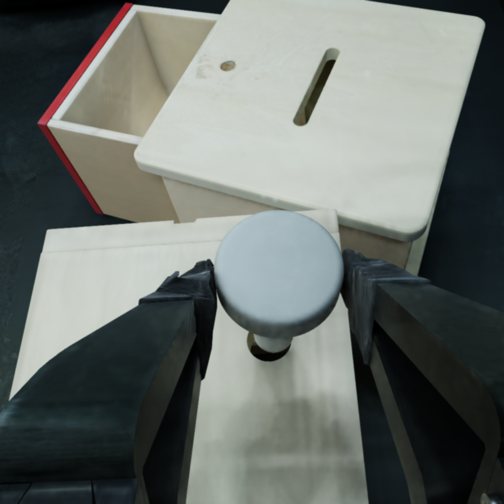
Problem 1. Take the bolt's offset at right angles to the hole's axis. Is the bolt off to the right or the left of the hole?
It's off to the right.

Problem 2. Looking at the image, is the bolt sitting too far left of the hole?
No

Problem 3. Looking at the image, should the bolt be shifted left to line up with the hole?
Yes

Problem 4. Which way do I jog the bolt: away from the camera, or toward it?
away

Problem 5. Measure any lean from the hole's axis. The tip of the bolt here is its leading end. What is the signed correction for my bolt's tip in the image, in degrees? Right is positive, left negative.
5°

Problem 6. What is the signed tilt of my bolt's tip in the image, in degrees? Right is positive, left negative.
-5°

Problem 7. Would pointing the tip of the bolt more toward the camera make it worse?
No
